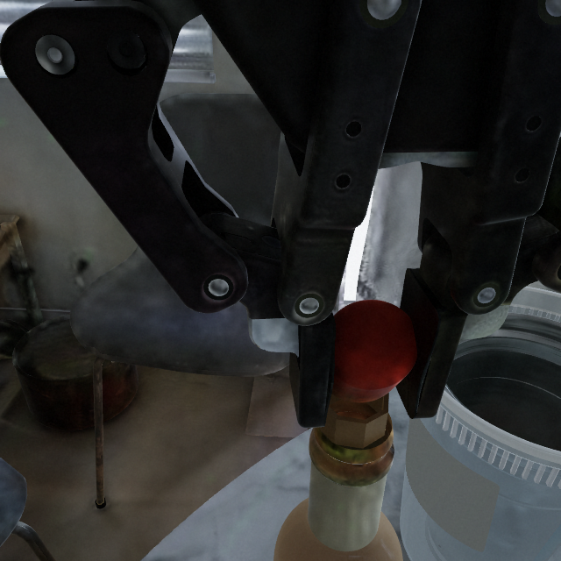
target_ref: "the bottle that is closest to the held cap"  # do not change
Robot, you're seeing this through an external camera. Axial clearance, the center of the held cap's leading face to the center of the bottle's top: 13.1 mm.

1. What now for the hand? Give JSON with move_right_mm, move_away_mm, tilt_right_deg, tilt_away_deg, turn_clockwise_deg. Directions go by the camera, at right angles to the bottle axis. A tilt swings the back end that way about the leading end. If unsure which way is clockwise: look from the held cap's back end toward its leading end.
{"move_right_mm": -0.3, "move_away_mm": -1.1, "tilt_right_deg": -8, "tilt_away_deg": 30, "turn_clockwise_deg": 0}

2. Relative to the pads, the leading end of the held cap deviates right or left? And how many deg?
Right, 2 deg
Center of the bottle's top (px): (353, 396)
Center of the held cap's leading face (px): (359, 358)
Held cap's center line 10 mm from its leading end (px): (366, 346)
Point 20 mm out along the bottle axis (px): (360, 341)
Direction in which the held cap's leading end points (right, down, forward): [-0.05, 0.46, 0.89]
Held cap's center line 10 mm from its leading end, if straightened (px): (363, 330)
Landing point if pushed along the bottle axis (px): (355, 393)
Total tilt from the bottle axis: 31 deg
